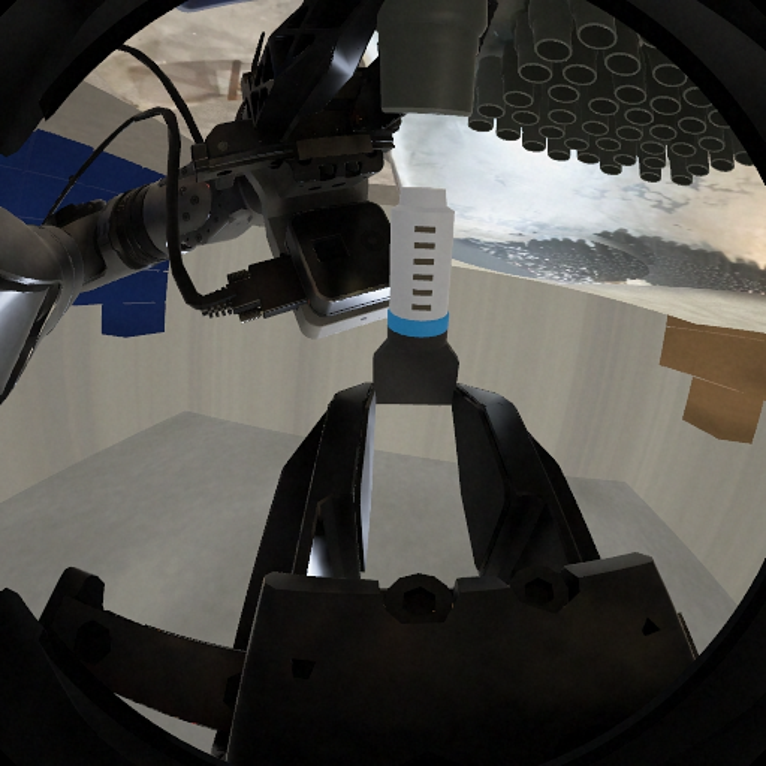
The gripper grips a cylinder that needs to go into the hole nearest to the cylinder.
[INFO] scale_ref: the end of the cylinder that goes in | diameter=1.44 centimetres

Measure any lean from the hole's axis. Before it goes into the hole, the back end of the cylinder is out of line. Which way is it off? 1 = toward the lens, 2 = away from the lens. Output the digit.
1
